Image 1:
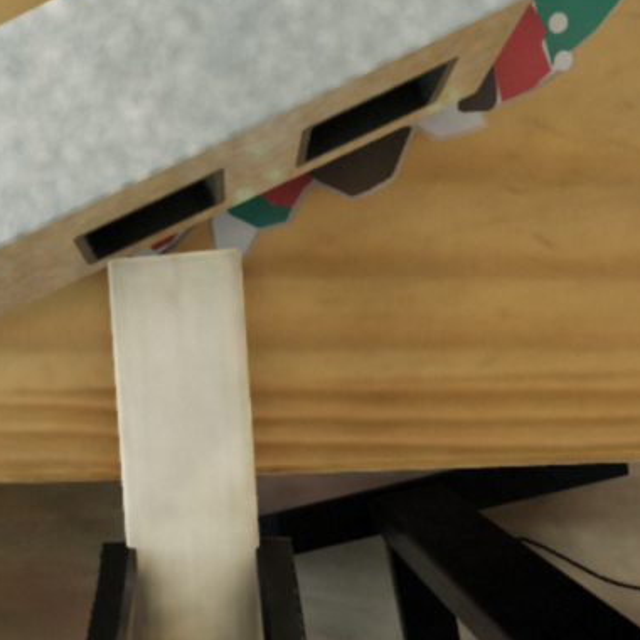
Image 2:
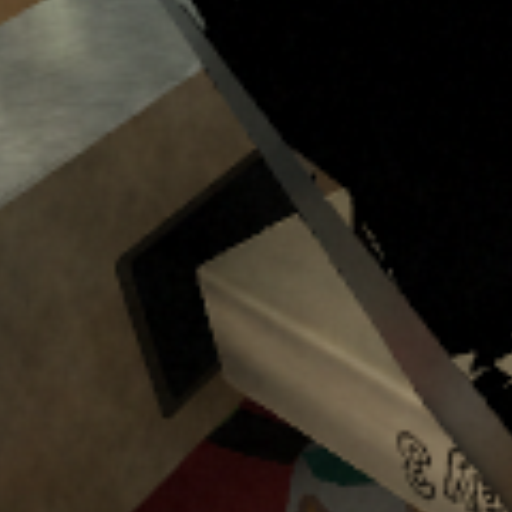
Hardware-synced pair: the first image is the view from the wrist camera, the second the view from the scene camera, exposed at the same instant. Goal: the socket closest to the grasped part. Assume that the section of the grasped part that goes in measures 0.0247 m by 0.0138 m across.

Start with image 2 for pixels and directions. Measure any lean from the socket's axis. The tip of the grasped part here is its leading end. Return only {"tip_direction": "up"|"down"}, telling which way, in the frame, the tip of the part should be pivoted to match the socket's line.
{"tip_direction": "down"}
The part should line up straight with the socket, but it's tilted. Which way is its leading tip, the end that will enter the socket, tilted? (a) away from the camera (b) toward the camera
a
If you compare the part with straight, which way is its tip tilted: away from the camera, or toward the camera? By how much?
Away from the camera, 15 degrees
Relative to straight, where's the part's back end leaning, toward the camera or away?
It's leaning toward the camera.
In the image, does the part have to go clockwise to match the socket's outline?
Yes.
